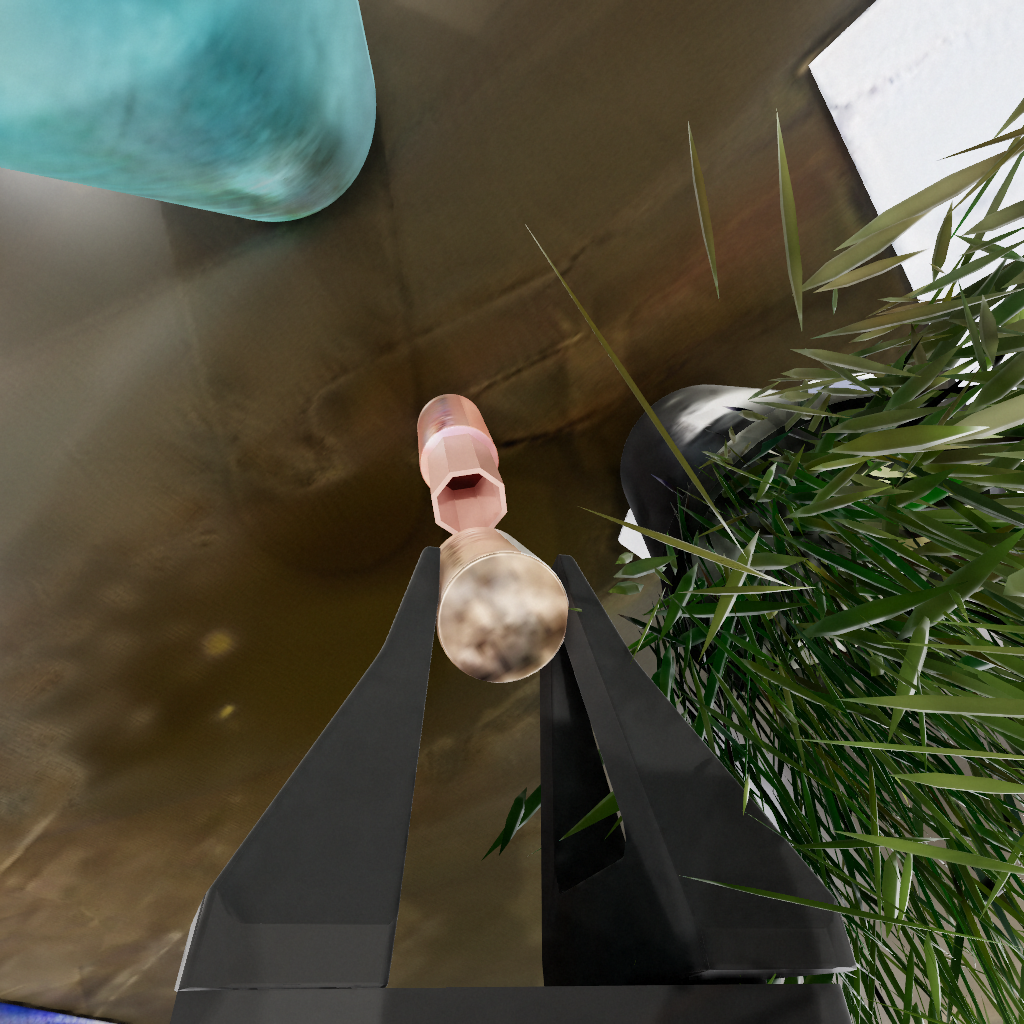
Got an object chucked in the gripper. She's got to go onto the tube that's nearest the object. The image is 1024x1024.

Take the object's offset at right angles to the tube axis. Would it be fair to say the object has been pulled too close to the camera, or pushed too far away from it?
pushed

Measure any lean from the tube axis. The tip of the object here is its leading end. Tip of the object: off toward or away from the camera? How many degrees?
Away, 17°

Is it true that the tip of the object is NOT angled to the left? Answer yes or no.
no

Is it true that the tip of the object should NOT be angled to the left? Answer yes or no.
yes
